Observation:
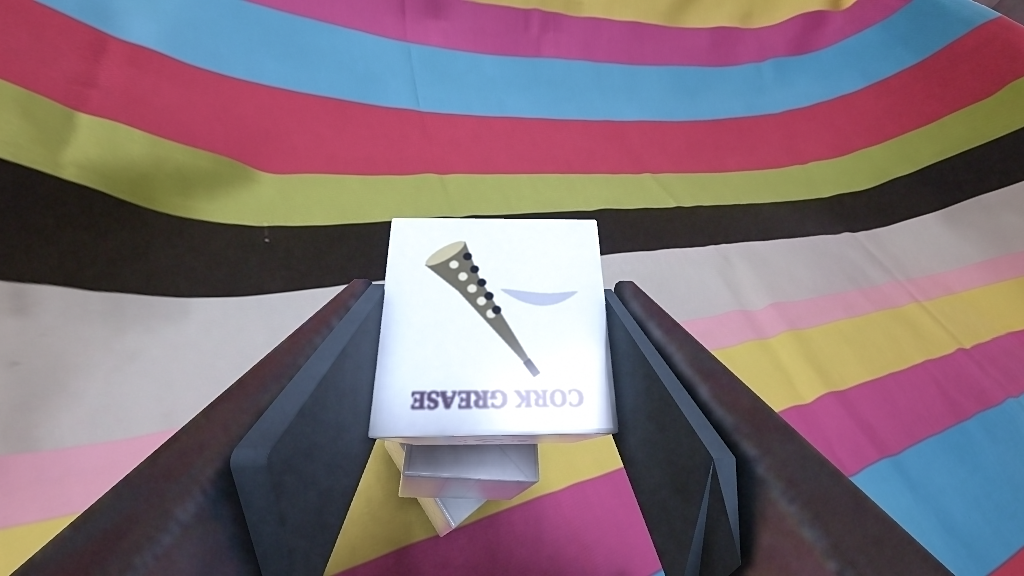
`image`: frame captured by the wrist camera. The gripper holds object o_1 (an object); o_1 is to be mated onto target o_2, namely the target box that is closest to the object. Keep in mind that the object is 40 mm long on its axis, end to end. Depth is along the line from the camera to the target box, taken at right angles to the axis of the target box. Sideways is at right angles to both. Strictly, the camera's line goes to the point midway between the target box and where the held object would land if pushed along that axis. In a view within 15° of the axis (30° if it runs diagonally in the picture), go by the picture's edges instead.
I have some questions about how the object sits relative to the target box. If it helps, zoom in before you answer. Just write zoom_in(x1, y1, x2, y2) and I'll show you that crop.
zoom_in(270, 90, 680, 500)
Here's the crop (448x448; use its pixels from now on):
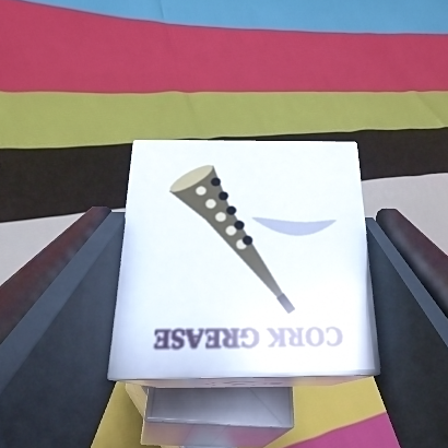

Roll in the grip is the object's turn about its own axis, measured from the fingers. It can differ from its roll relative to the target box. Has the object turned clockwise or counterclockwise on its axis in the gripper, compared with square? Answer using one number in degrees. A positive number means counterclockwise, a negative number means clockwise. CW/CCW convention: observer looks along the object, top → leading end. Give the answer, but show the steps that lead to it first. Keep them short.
Across its leading end, its midline runs from [163, 300] to [327, 298]
Square in the fingers, that would run from [163, 299] to [327, 299]
So it's rolled about 0°
=> 0

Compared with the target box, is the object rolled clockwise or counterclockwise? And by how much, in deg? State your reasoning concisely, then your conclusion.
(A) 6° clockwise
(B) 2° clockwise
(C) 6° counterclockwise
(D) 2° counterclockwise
Across its leading end, its midline runs from [163, 300] to [327, 298]
Matched to the target box, that would run from [163, 296] to [327, 302]
So it's rolled about 2° counterclockwise
=> D

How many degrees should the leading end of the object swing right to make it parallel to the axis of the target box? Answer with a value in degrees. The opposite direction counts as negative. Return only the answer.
-6

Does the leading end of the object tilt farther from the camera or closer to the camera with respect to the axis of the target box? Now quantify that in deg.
Farther, 17°

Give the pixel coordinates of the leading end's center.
[245, 299]

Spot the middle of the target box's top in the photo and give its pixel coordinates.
[226, 341]

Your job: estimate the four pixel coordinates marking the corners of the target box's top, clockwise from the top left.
[165, 264], [288, 279], [296, 428], [143, 422]

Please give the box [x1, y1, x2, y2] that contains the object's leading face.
[156, 223, 333, 388]

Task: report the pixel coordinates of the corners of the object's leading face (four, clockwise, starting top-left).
[169, 223], [321, 223], [333, 385], [156, 388]

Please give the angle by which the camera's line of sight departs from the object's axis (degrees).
13°

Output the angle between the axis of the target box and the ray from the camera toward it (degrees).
23°

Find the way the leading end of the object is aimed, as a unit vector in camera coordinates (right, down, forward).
[-0.04, 0.40, 0.92]

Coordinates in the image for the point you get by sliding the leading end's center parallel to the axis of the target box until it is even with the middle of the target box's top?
[223, 340]
